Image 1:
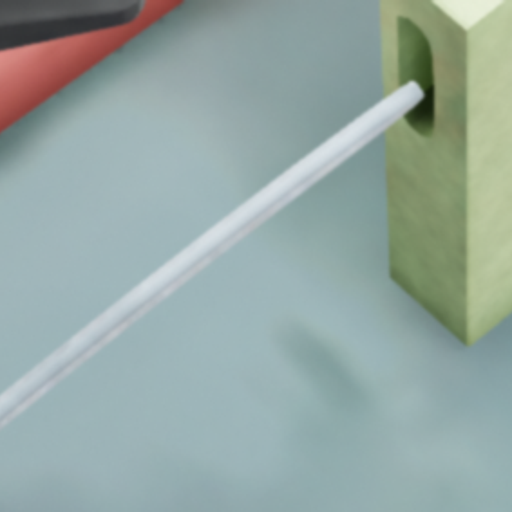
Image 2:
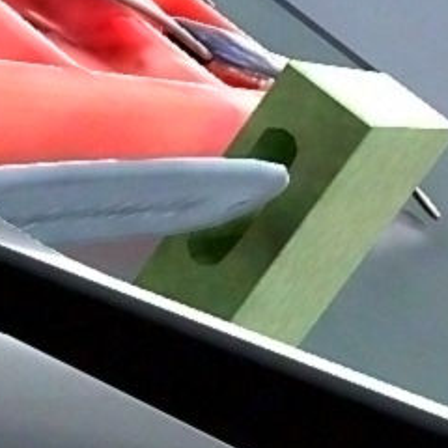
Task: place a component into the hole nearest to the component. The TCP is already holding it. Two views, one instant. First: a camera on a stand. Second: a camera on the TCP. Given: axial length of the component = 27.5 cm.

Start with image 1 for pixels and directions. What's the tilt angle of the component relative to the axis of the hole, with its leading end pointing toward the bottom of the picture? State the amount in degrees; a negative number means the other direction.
0.4
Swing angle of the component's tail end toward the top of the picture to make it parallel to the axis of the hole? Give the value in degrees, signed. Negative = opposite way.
-0.4
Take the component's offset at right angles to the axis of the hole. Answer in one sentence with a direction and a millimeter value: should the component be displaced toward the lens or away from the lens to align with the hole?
It should be displaced 3 mm away from the lens.
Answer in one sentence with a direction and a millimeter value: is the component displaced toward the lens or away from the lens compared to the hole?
It is displaced 3 mm toward the lens.
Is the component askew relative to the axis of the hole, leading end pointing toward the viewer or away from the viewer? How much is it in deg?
away, 0.6°
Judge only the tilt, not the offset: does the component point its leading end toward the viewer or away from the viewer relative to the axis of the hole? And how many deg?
away, 0.6°
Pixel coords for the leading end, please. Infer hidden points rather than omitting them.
(417, 90)
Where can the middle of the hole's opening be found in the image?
(416, 79)
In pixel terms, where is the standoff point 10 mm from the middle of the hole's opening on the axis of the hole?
(359, 123)
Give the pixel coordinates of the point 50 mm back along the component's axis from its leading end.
(122, 317)
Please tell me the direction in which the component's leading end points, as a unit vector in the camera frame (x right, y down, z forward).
[0.73, -0.59, 0.35]
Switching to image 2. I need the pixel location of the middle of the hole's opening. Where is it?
(242, 199)
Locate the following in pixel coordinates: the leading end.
(258, 198)
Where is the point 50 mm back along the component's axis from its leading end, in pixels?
(114, 204)
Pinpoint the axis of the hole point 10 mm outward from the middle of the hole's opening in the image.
(217, 200)
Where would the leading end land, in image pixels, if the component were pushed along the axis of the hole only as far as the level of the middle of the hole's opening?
(263, 197)
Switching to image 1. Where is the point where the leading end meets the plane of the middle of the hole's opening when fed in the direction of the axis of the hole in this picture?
(429, 81)
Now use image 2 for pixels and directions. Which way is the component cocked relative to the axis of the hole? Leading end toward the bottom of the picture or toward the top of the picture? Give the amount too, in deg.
down, 0.6°
